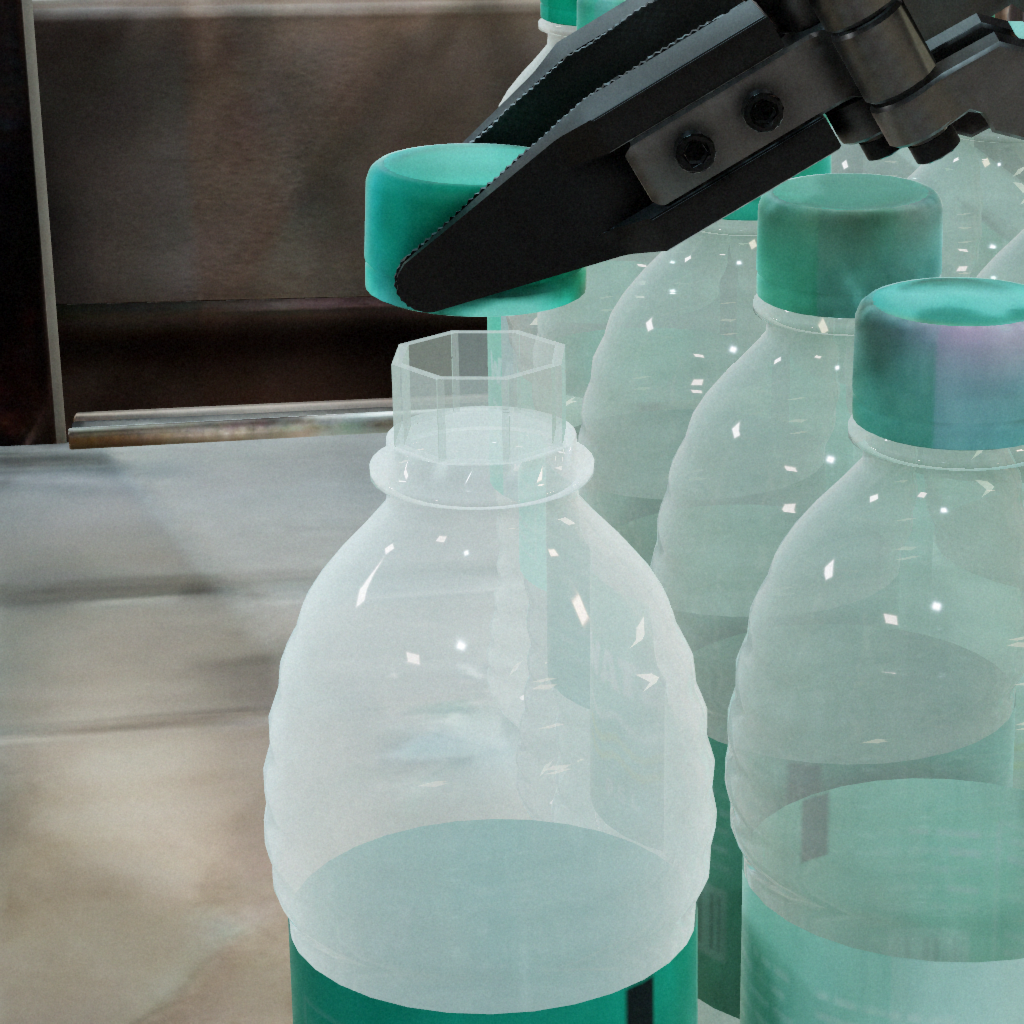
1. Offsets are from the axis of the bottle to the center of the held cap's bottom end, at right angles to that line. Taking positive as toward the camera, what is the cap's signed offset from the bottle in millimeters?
-0.9 mm
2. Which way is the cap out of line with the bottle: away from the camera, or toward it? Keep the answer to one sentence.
It is out of line away from the camera.
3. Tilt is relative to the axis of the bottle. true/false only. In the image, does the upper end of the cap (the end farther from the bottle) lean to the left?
false
